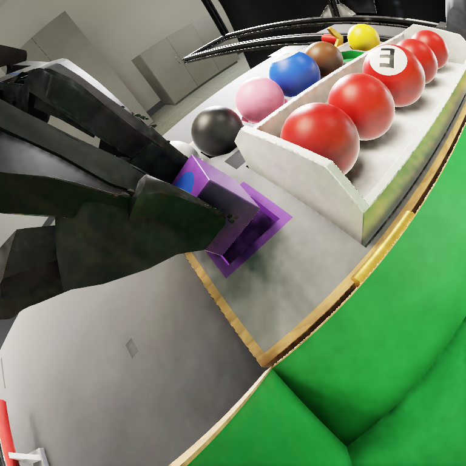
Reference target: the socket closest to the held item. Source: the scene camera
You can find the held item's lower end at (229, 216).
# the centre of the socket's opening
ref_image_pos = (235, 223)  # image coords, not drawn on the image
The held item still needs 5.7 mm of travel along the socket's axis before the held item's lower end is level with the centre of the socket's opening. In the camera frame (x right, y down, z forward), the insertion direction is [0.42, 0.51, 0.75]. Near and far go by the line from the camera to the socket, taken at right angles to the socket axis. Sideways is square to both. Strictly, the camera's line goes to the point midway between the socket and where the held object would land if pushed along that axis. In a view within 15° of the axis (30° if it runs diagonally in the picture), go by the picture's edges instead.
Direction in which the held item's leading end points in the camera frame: [0.71, 0.30, 0.63]
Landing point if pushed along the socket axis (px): (235, 224)
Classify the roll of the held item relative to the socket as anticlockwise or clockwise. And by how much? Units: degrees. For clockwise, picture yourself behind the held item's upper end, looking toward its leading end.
Clockwise, 7.3°
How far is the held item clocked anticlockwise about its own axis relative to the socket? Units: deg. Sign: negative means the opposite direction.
-7.3
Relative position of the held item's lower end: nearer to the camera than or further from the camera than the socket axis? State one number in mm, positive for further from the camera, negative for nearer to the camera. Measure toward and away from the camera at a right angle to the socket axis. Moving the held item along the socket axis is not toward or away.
0
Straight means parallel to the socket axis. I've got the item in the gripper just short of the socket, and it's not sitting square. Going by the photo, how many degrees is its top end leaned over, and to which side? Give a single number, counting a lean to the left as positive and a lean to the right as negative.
21.2°
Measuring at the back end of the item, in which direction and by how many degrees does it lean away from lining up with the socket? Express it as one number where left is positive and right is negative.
+21.2°
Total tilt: 21.8°
